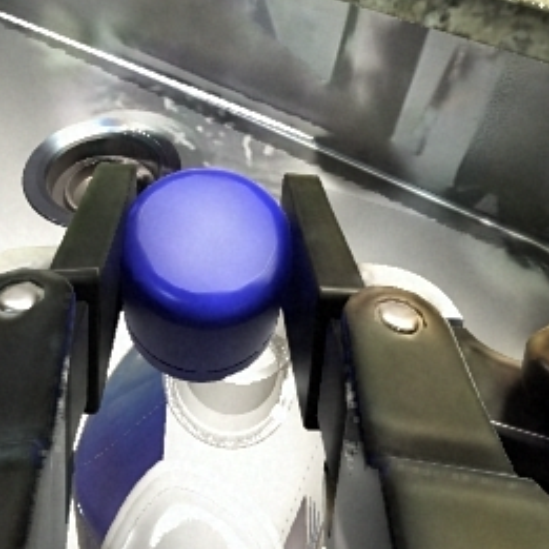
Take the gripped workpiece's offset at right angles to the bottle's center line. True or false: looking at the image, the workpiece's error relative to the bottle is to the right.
False
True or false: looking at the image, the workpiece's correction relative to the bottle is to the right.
True
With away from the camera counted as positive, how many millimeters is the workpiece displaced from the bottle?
-4.6 mm
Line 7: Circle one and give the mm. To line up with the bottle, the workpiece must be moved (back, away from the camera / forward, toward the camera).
Back, away from the camera, 4.6 mm
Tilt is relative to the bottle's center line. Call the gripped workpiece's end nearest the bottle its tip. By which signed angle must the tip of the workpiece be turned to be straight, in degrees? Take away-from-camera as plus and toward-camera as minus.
-4°
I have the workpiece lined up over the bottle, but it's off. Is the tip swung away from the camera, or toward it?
Away from the camera.
